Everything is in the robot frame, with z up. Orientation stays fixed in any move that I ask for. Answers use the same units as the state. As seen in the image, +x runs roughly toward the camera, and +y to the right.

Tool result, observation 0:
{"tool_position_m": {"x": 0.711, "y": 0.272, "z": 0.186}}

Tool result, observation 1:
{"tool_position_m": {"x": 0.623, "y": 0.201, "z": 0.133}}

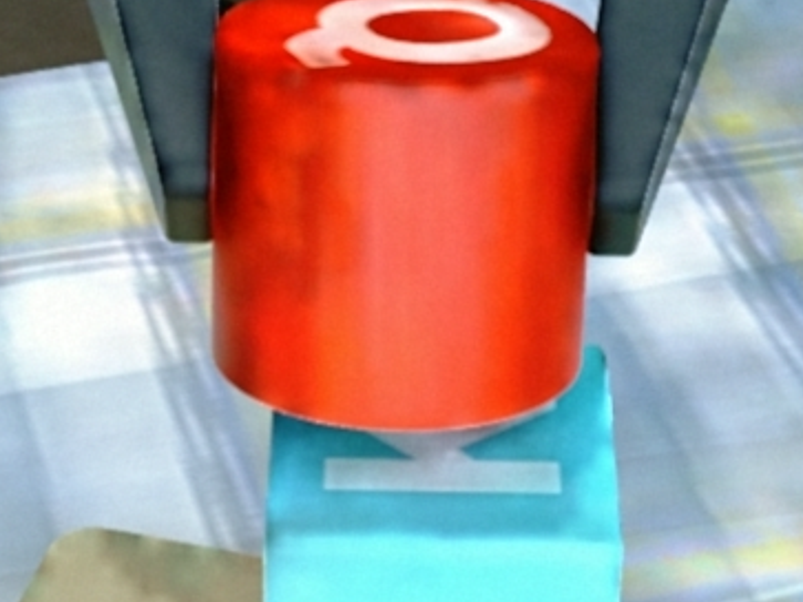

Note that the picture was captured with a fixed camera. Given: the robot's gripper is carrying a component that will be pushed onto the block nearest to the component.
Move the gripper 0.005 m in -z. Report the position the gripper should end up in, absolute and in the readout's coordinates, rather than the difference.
{"x": 0.623, "y": 0.201, "z": 0.128}
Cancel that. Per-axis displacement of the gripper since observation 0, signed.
{"x": -0.088, "y": -0.071, "z": -0.053}
